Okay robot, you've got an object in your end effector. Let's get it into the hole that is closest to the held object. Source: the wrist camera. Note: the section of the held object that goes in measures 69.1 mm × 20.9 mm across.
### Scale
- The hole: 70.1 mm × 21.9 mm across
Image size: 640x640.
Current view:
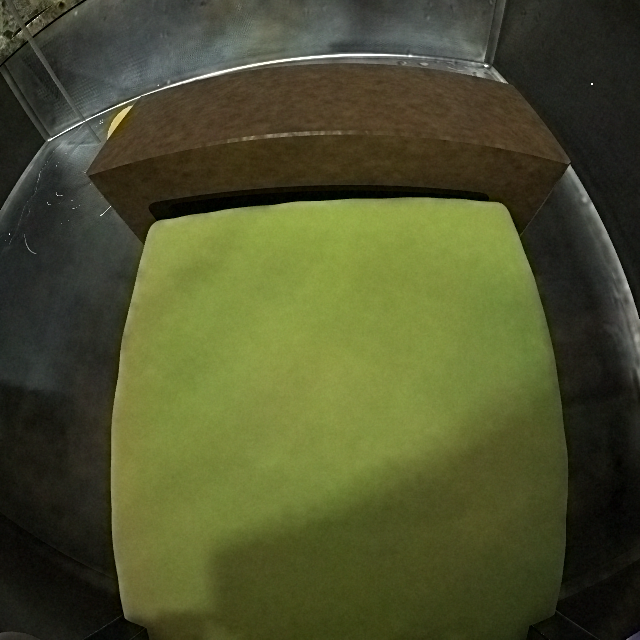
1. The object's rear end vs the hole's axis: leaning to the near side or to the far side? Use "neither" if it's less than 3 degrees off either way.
neither
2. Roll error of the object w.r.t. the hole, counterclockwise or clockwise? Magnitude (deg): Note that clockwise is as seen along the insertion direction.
counterclockwise, 1 degree
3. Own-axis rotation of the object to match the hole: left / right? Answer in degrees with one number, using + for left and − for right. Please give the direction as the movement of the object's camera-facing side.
-1
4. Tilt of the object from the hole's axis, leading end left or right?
left
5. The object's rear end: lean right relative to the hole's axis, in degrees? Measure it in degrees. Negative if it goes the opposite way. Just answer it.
2
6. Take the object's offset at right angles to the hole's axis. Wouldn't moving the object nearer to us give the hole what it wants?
No
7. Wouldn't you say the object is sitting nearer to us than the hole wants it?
Yes
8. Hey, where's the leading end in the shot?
(327, 229)
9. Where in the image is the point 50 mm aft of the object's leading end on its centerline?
(335, 508)
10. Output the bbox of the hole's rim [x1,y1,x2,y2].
[165, 196, 469, 254]
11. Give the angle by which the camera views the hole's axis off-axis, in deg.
50 degrees
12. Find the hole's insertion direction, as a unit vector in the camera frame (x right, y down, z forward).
[0.02, -0.93, 0.38]
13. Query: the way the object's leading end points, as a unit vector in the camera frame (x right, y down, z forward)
[-0.02, -0.93, 0.37]
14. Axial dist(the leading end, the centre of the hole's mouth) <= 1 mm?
no
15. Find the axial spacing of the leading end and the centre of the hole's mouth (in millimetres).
10 mm
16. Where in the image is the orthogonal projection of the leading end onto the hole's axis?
(314, 256)
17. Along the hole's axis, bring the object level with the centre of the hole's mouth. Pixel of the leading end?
(328, 195)
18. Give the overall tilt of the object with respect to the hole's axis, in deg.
2 degrees
